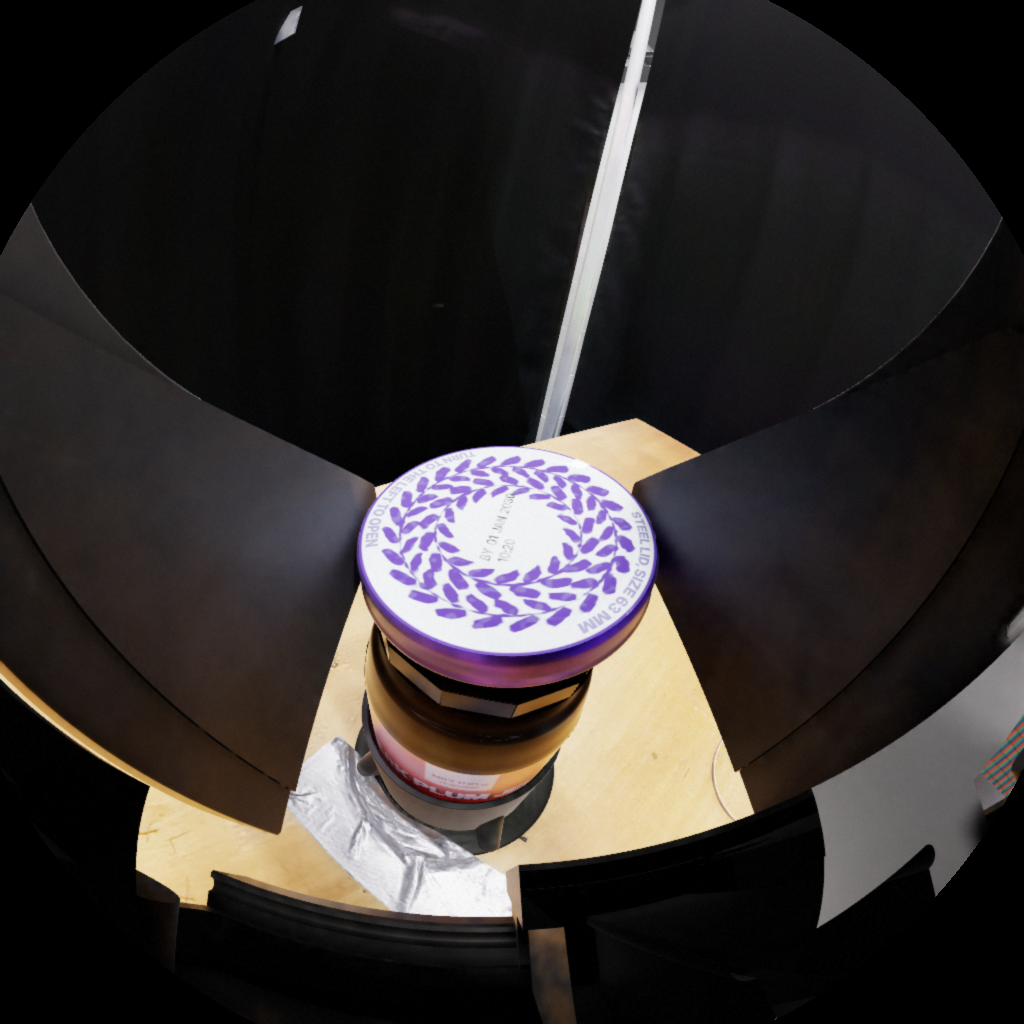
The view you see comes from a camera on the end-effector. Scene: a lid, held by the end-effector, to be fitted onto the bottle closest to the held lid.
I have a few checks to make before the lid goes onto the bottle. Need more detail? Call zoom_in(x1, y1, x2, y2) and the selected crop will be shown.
zoom_in(320, 440, 740, 860)
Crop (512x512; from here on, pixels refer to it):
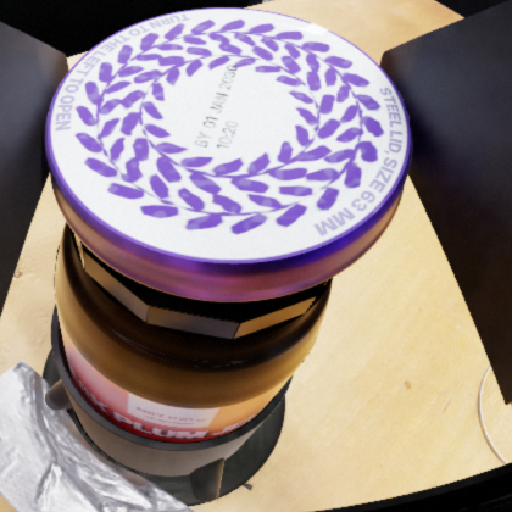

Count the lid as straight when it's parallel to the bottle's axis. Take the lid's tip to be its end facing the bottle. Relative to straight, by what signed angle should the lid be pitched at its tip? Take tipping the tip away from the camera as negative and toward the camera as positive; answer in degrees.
+5.5°

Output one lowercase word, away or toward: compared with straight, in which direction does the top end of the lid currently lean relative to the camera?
toward

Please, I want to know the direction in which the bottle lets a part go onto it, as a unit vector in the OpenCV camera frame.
[-0.19, 0.79, 0.57]

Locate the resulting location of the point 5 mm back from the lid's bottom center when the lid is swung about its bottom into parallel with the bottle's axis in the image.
(233, 117)

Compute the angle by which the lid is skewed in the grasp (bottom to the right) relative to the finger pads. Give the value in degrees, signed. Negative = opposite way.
-0.2

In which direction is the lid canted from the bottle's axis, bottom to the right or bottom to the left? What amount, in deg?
right, 8.7°

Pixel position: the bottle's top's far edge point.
(236, 105)

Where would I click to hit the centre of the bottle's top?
(214, 190)

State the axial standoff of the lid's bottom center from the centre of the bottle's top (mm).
14.9 mm

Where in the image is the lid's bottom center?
(228, 138)

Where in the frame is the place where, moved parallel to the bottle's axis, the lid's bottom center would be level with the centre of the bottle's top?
(215, 190)

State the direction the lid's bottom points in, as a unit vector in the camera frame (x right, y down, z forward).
[-0.03, 0.77, 0.64]

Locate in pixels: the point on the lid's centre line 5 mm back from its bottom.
(229, 118)
